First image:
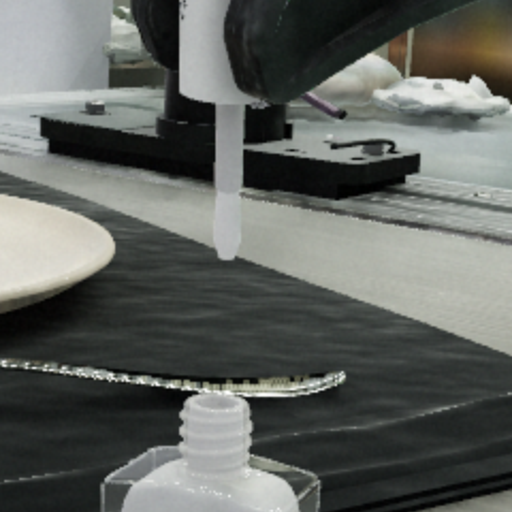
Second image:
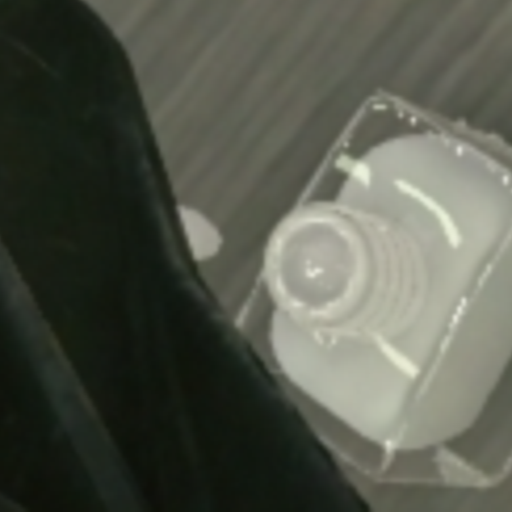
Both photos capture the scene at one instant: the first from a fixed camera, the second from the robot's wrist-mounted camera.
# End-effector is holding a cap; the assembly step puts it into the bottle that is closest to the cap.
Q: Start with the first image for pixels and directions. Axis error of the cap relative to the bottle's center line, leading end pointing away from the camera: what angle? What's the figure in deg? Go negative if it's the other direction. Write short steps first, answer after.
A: If it were straight, the cap would be seen about 78° from end-on
It's seen about 70° from end-on
Its rear end leans 78 - 70 = 8° nearer to the camera, so its leading end points further from the camera
Answer: +8
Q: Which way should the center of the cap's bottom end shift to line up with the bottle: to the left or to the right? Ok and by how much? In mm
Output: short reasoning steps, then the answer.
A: Leading end at (226,257), bottle at (217,401)
Gap along the axis ≈ 23.7 mm
Pushed straight in, it lands at (219,397)
Its miss has a component of 2.4 px to the right
Scale that way ≈ 6.12 px/mm
Offset = 2.4 / 6.12 = 0.4 mm
Answer: left, 0.4 mm
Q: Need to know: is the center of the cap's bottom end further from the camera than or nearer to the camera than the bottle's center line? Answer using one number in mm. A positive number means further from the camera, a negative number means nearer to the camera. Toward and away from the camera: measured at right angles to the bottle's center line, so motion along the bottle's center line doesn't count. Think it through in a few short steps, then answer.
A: The first image: leading end at (226,257), bottle at (217,401)
The second image: leading end at (210,242), bottle at (313,264)
Let g be the gap along the axis, d the offset away from the first image's camera, and s the offset to the right in the first image
s ≈ 0.4 mm
In the first image it looks 23.3 mm out along the axis: 0.95 g + 0.3 d = 23.3
In the second image it looks 8.6 mm out along the axis: 0.44 g - 0.9 d - 0.05 s = 8.6
Solving: g = 23.9 mm, d = 2.1 mm
Answer: +2.1
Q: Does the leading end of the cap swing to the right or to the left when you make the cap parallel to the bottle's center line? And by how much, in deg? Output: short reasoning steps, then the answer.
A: Leading end at (226,257)
20 mm back along its center line: (229,137)
If it were straight, that would be at (232,134)
The difference has a component of 3.2 px to the left
At about 6.4 px/mm, that's 3.2 / 6.4 = 0.5 mm
Its rear end leans asin(0.5 / 20) = 1° that way, so its leading end points to the right
Answer: left, 1°
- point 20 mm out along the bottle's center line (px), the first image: (223,282)
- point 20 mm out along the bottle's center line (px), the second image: (210,238)
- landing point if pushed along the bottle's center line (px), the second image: (333,272)
